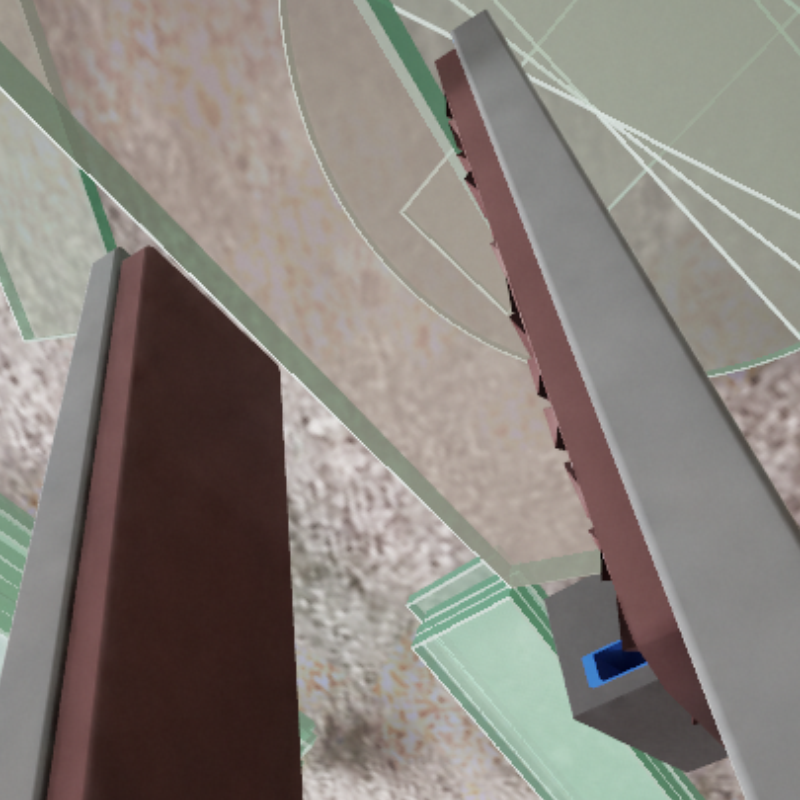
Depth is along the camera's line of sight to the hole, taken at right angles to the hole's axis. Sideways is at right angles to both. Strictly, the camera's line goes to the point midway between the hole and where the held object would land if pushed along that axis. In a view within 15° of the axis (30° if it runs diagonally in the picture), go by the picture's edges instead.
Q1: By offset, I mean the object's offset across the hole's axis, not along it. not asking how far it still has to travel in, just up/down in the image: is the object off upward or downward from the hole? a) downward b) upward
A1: b

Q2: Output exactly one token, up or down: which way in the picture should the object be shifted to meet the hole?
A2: down

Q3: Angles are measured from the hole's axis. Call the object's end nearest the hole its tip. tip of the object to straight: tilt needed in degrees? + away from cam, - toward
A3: -5°

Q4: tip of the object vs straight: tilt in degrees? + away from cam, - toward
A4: +5°

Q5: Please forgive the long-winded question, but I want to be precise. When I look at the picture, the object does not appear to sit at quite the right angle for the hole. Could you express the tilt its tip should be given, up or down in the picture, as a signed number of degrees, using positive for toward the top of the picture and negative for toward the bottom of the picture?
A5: +8°

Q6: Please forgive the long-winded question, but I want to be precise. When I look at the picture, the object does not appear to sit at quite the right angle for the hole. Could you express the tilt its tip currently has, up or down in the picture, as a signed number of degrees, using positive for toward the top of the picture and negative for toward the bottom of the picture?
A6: -8°

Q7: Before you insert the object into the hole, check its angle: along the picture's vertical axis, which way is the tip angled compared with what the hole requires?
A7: Down

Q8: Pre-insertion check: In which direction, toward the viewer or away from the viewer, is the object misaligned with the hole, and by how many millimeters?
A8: Away from the viewer, 6 mm

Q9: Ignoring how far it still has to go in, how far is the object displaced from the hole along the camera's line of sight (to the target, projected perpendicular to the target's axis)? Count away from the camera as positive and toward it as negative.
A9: +6 mm

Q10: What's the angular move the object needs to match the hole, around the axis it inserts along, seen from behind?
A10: 14 degrees counterclockwise

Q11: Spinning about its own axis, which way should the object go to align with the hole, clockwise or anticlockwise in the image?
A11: It should go anticlockwise.

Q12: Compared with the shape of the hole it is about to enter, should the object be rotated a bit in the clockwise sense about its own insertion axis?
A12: No

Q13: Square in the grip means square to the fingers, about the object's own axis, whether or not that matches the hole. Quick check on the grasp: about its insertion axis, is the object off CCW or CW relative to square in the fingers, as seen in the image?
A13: CW

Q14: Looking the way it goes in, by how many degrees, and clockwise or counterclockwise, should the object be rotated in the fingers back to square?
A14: It should be rotated 15° counterclockwise back to square.

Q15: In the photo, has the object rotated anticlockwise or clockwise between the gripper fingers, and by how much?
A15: It has rotated 15° clockwise between the fingers.
